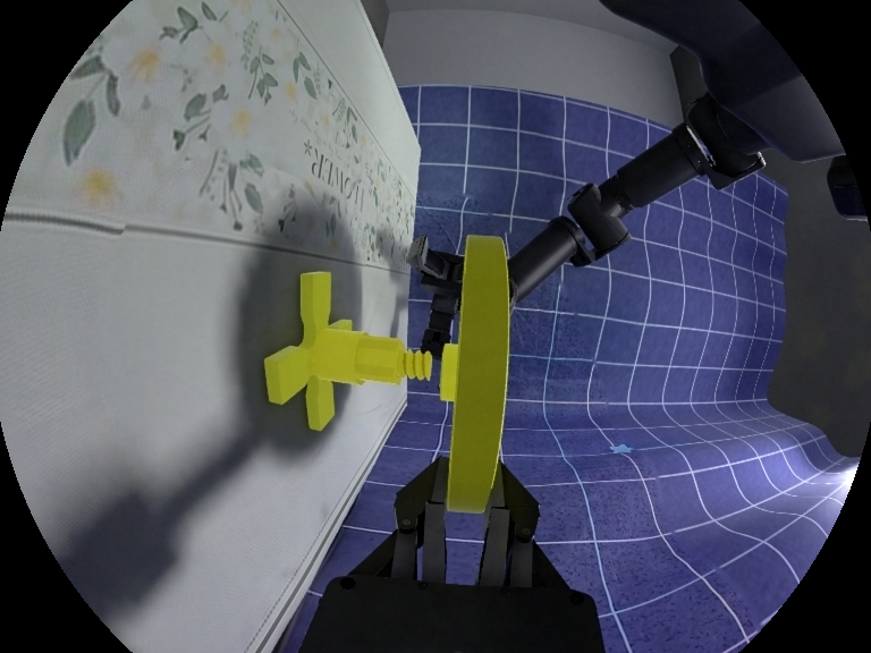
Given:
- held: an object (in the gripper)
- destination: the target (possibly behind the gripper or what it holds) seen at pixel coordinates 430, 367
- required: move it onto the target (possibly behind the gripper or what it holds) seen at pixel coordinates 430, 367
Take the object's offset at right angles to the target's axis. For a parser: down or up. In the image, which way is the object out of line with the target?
down
